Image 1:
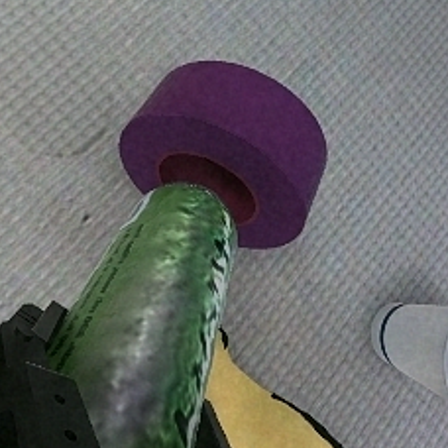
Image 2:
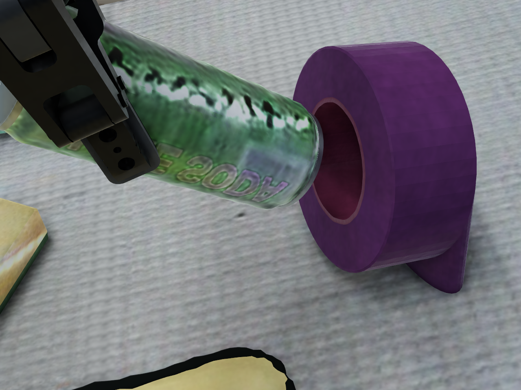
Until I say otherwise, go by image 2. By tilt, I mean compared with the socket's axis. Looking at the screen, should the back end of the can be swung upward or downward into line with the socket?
downward

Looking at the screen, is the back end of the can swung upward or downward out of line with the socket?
upward

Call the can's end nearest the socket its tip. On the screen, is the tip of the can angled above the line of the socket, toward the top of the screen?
No

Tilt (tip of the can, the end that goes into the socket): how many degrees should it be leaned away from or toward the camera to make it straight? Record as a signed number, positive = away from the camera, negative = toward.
-18.7°

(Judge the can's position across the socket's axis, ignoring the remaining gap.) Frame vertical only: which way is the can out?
Toward the top

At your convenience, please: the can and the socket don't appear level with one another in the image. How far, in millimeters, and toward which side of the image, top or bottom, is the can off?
Toward the top, 5 mm

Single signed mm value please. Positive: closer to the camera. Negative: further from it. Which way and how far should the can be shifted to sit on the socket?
-2

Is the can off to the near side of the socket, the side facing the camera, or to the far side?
near

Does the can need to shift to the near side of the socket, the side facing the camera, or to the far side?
far
